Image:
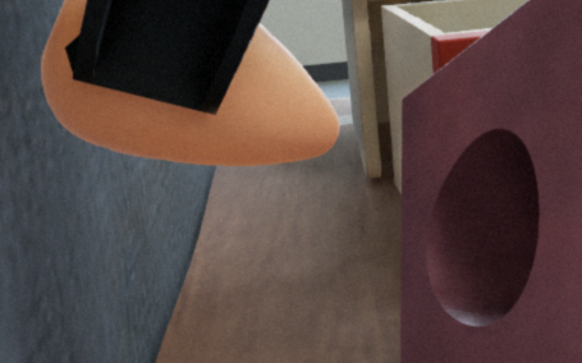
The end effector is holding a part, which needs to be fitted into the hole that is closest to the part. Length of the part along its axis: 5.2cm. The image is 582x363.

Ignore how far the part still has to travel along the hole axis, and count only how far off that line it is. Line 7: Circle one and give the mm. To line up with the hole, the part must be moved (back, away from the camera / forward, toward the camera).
Forward, toward the camera, 16.2 mm
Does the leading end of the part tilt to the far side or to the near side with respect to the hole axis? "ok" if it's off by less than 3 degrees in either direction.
ok
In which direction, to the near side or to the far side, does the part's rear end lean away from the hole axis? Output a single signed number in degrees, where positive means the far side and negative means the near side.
+1.9
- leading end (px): (335, 137)
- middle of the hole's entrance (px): (478, 227)
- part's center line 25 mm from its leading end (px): (210, 88)
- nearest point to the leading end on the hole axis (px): (359, 204)
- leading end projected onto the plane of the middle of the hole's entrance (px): (445, 162)
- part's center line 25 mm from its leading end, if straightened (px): (205, 108)
